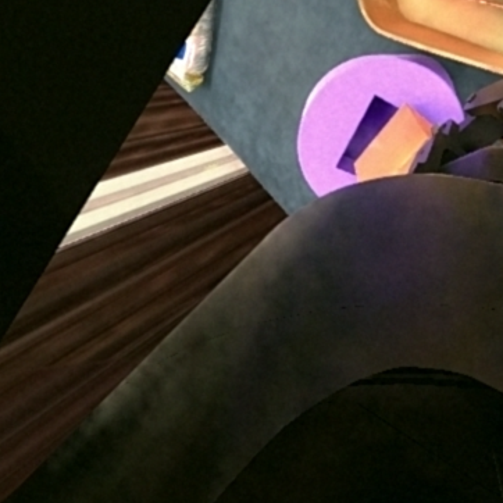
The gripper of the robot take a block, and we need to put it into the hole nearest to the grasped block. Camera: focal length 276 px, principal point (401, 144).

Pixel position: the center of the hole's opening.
(388, 147)
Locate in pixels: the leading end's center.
(406, 152)
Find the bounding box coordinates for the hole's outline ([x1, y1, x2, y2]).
[334, 94, 439, 193]
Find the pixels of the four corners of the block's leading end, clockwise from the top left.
(404, 102), (455, 142), (407, 195), (353, 163)
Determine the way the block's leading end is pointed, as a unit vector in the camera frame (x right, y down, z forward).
[-0.25, -0.43, 0.87]
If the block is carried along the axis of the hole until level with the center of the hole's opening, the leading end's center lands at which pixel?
(403, 148)
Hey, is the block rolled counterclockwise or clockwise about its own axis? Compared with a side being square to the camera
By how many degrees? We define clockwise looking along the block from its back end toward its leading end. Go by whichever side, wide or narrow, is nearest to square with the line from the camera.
Counterclockwise, 22 degrees
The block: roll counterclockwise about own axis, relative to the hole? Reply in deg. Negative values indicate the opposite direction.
-9
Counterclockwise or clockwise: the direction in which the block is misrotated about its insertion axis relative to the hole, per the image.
clockwise
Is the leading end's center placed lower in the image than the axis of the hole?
Yes
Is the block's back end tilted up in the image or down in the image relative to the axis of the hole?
Down
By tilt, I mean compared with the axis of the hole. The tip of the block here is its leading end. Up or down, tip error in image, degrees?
Up 5°
